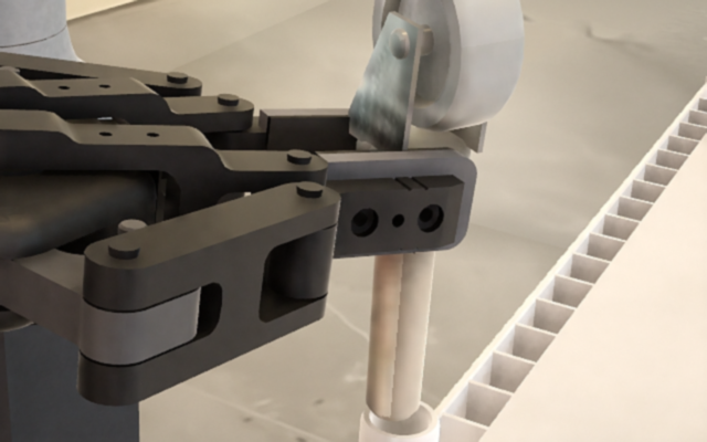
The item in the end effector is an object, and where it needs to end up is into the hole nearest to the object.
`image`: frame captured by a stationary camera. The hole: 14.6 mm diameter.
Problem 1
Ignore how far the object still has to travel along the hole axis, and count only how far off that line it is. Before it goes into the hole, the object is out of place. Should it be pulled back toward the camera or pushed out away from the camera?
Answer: Pushed out
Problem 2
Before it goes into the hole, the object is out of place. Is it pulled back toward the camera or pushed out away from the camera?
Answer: Pulled back
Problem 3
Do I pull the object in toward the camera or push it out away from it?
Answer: Push it out away from the camera, 2.0 mm.
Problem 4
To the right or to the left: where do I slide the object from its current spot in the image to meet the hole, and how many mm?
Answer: To the right, 2.6 mm
